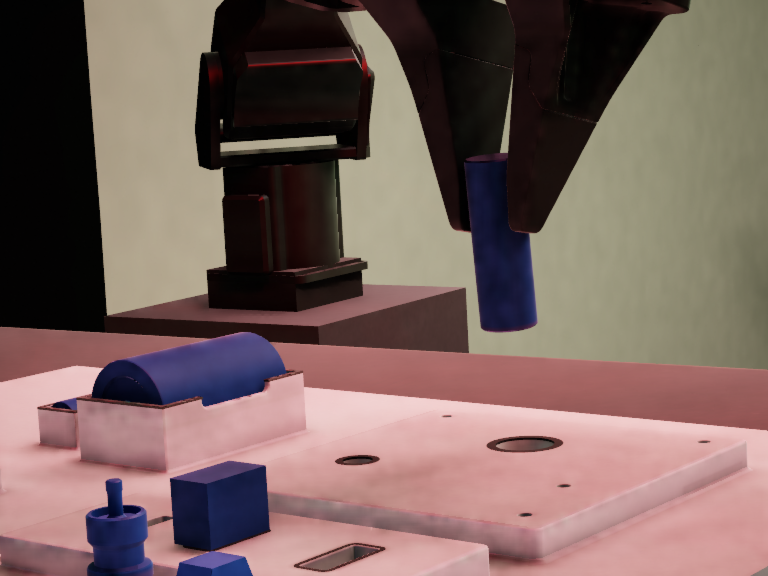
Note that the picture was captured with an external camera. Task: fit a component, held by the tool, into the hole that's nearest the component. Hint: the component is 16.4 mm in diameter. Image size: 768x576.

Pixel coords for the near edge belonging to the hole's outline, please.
[525, 450]
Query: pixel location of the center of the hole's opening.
[524, 443]
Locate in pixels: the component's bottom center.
[509, 326]
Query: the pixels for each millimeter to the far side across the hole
0.7
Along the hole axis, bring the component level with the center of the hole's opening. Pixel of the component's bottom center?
[514, 445]
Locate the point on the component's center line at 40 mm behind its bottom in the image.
[495, 188]
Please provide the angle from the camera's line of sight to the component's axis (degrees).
78 deg
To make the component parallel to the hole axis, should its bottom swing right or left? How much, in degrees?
left, 3 deg
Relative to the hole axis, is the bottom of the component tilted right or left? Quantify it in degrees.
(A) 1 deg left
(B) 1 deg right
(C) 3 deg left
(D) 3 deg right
D
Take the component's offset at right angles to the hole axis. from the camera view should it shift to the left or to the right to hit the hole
to the right
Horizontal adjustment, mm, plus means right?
2.9 mm
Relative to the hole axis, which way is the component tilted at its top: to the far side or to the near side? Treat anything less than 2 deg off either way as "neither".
near side
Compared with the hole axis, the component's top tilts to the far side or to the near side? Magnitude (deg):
near side, 3 deg
